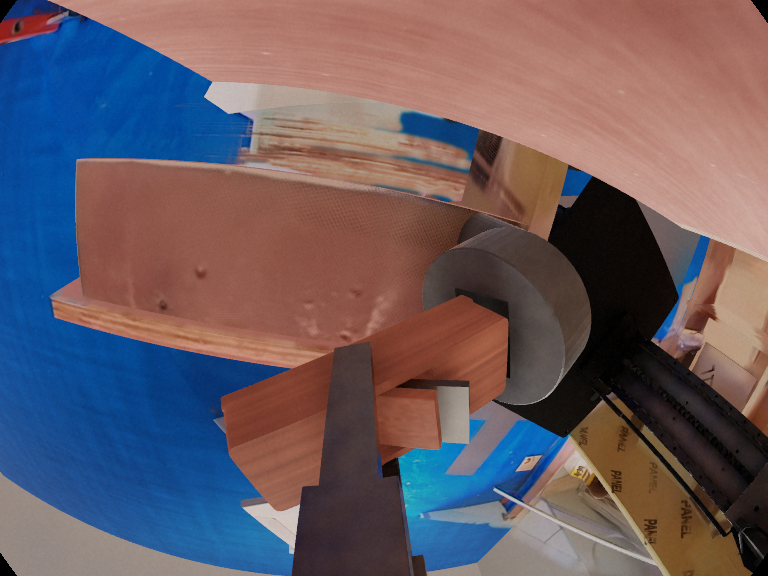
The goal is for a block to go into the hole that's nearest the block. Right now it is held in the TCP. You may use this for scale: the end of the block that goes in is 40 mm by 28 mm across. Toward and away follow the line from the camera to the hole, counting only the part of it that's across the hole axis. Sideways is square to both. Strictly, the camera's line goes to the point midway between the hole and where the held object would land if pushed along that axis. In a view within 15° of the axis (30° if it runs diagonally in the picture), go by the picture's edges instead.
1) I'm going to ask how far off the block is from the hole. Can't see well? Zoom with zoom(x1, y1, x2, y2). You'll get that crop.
zoom(180, 136, 620, 576)
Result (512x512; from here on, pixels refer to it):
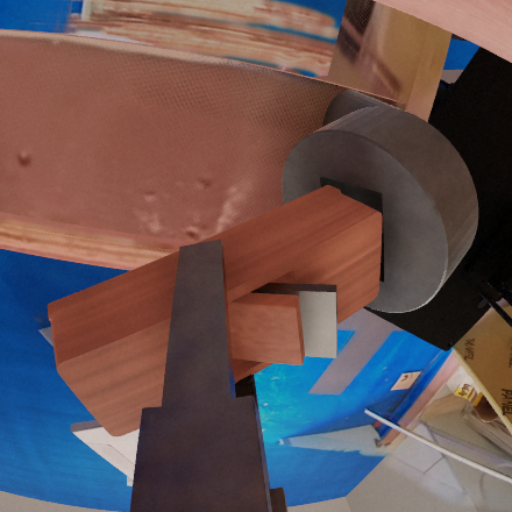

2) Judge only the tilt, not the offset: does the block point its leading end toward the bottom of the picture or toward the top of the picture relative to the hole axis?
Down

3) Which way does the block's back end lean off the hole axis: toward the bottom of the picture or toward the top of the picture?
Up

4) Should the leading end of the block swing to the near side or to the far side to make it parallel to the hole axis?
Far side

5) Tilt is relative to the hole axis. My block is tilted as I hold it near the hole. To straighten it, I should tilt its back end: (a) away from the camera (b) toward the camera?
b

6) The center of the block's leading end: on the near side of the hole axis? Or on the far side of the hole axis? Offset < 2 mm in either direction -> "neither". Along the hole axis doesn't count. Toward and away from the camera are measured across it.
Near side

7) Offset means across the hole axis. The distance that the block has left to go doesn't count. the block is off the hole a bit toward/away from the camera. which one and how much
toward, 2.7 mm

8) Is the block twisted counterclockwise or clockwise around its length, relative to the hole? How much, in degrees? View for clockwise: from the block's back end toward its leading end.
2° clockwise

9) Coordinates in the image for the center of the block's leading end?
(354, 240)

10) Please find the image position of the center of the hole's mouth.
(353, 230)

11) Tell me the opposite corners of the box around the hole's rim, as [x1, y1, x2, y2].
[319, 176, 384, 282]

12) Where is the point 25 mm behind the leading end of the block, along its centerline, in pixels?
(302, 270)

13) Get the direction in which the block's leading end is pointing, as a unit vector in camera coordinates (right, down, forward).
[0.87, -0.34, 0.36]

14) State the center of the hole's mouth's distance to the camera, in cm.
15.1 cm

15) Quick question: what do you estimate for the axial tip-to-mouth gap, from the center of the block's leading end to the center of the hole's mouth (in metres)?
0.0049

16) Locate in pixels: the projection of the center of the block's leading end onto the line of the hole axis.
(345, 236)

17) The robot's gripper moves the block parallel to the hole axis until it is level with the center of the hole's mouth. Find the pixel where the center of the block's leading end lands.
(362, 234)

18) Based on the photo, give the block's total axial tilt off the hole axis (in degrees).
9
